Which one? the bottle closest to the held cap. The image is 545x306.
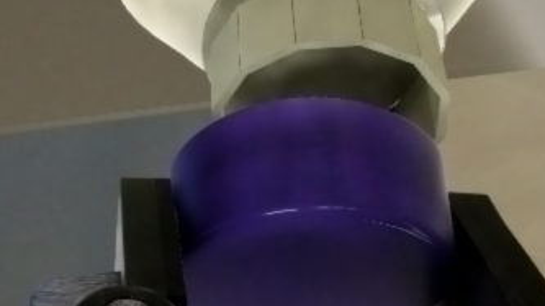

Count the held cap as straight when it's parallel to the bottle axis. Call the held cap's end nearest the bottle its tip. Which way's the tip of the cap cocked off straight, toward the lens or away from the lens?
Toward
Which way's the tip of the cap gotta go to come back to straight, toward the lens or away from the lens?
Away
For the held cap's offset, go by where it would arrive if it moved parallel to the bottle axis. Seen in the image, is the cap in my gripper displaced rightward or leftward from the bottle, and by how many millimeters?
Leftward, 5 mm
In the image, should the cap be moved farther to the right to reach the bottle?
Yes
